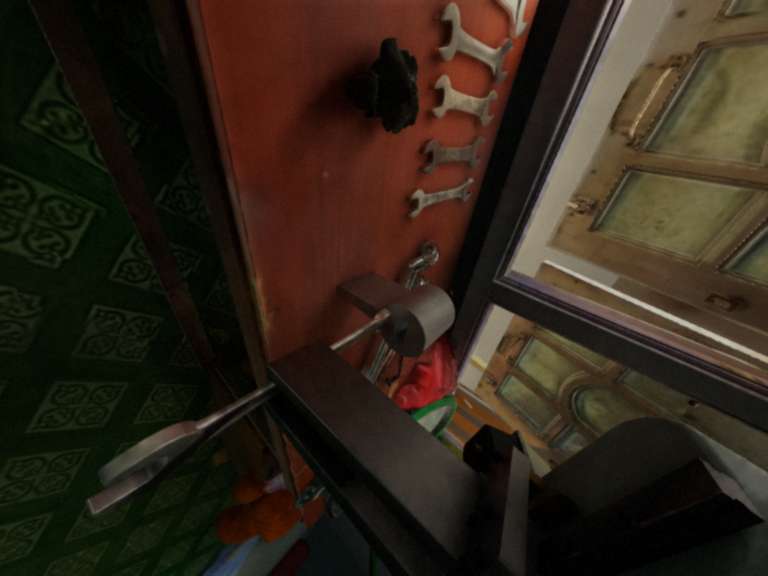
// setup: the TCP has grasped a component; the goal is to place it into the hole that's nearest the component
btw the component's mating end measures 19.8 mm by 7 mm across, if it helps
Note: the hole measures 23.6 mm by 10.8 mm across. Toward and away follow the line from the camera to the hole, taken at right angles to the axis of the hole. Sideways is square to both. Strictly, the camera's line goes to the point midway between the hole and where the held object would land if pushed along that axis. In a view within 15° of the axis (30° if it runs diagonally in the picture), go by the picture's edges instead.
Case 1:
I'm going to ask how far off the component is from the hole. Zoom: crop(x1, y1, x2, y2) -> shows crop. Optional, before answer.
crop(280, 250, 410, 380)
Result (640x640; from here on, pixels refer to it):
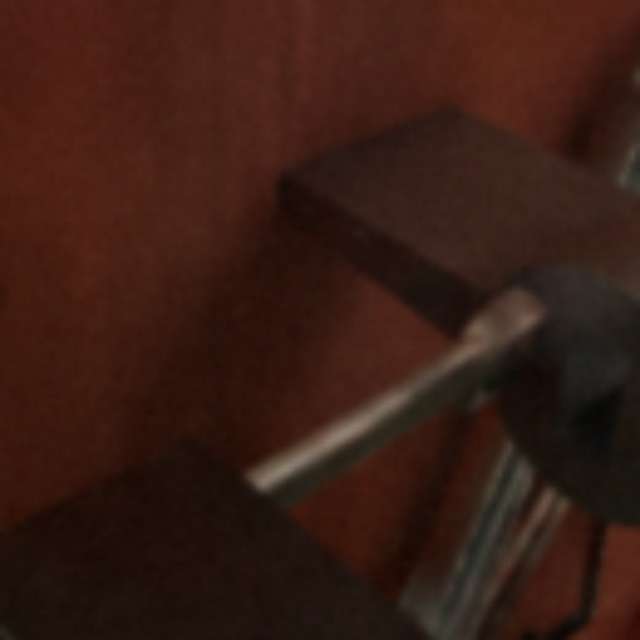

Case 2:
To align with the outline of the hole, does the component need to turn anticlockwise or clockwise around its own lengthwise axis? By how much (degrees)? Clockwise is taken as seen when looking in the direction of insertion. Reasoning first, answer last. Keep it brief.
Across its leading end, its midline runs from (510, 315) to (542, 344)
Matched to the hole, that would run from (508, 320) to (545, 339)
So it's rolled about 16° clockwise
Answer: 16° anticlockwise

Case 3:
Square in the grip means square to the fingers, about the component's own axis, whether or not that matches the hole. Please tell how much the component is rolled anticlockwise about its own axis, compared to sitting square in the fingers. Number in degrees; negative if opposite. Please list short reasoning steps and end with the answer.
Across its leading end, its midline runs from (510, 315) to (542, 344)
Square in the fingers, that would run from (509, 317) to (543, 343)
So it's rolled about 5° clockwise
Answer: -5

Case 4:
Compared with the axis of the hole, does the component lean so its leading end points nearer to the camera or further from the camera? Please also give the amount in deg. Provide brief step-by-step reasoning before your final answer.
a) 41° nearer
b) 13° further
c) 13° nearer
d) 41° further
Leading end at (526, 330)
50 mm back along its center line: (320, 457)
If it were straight, that would be at (274, 486)
The difference has a component of 44.8 px nearer to the camera
At about 4.0 px/mm, that's 44.8 / 4.0 = 11.2 mm
Its back end leans asin(11.2 / 50) = 13° that way, so its leading end points further from the camera
Answer: b

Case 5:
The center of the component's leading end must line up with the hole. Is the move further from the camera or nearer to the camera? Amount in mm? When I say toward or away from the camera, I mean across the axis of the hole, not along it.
1.4 mm nearer
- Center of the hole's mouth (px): (589, 398)
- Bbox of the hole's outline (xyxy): [551, 321, 631, 473]
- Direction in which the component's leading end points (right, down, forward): [0.51, -0.21, 0.83]
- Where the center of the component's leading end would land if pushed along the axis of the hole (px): (534, 325)
